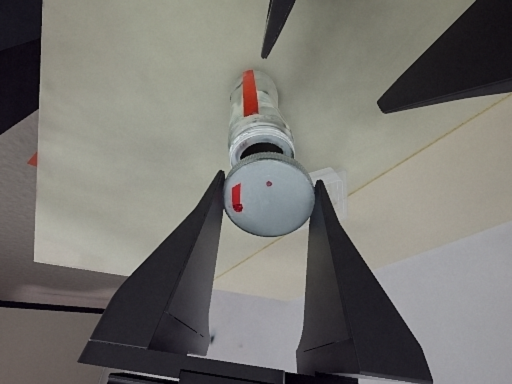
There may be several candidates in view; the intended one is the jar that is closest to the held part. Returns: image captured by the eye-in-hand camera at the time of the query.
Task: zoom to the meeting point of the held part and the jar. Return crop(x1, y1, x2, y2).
crop(210, 120, 390, 300)
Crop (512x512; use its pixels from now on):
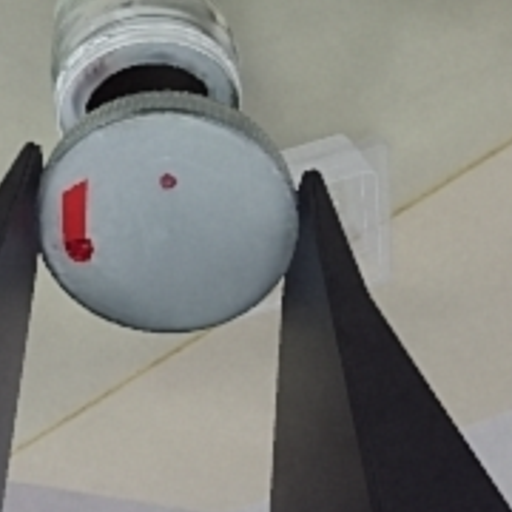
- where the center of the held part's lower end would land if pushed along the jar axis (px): (152, 120)
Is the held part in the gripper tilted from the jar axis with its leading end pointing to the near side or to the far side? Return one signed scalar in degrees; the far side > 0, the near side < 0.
18
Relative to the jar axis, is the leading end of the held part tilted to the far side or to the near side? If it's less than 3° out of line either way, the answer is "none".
far side
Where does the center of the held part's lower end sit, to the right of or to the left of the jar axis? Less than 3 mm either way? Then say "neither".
neither
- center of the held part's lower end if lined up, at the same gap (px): (161, 208)
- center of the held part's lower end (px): (165, 209)
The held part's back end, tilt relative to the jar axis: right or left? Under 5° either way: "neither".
left
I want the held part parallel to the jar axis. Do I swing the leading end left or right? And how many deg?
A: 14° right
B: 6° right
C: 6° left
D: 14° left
C
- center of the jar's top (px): (149, 120)
